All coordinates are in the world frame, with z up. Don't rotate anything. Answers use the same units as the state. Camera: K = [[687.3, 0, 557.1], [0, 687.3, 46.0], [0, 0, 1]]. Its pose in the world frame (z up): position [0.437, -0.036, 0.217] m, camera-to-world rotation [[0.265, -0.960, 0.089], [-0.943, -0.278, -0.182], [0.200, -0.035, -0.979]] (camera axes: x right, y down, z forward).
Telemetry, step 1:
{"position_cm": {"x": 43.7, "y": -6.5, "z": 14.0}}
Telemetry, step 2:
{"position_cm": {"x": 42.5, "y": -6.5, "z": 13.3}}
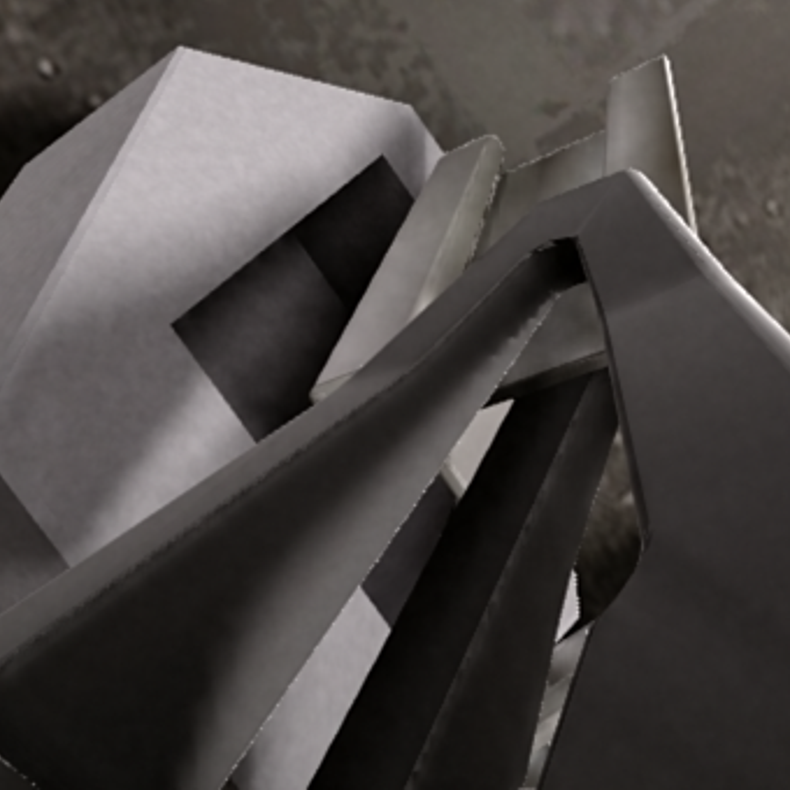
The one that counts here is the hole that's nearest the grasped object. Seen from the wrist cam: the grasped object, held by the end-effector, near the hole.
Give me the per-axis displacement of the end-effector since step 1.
{"x": -1.2, "y": 0.0, "z": -0.7}
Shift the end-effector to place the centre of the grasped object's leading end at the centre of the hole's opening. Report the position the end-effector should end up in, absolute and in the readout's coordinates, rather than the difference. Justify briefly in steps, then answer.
Now at {"x": 42.5, "y": -6.5, "z": 13.3}
Move by {"x": 0.0, "y": 1.3, "z": -0.3}
x: 42.5 + 0.0 = 42.5
y: -6.5 + 1.3 = -5.2
z: 13.3 - 0.3 = 13.0
Answer: {"x": 42.5, "y": -5.2, "z": 13.0}
